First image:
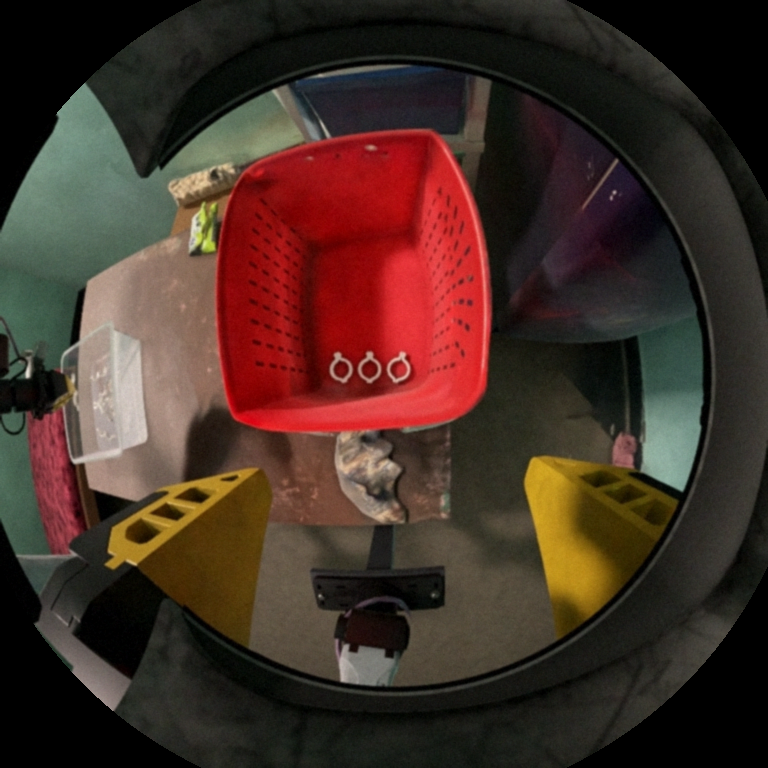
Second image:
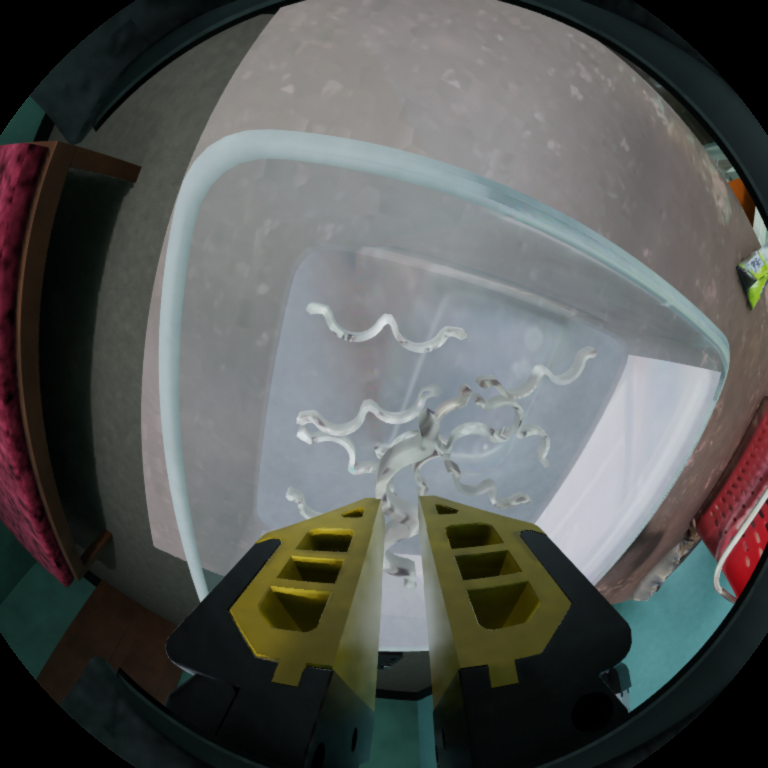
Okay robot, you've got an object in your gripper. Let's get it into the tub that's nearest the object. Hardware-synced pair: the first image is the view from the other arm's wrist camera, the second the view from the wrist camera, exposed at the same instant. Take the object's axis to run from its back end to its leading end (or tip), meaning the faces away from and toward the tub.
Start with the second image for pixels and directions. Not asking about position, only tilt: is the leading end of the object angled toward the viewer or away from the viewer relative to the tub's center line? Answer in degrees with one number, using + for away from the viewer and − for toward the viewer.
0
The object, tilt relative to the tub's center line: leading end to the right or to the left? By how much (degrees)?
right, 4°
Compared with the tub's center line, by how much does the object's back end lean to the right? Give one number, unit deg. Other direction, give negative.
-4
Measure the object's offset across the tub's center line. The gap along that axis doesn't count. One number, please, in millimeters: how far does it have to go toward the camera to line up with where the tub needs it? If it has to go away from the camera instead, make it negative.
-32 mm
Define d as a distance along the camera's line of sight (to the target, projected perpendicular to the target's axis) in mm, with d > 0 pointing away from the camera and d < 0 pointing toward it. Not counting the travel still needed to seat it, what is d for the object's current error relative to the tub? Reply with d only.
-32
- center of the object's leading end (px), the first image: [76, 393]
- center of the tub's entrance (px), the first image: [84, 397]
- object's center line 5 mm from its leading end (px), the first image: [74, 393]
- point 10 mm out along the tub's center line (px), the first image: [80, 397]
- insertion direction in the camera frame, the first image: [0.05, 0.03, 1.00]
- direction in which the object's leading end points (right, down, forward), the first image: [0.10, -0.02, 0.99]
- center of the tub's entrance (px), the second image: [476, 545]
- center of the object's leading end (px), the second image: [400, 511]
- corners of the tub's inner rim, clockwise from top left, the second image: [201, 151], [732, 356], [542, 631], [217, 619]
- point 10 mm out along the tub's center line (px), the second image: [483, 564]
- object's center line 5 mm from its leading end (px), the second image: [400, 522]
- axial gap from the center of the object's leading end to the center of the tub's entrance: 1 mm
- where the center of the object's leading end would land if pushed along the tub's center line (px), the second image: [399, 509]
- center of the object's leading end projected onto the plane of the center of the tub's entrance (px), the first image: [76, 393]
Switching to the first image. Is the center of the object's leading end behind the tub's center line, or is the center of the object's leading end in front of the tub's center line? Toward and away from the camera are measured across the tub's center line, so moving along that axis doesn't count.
behind
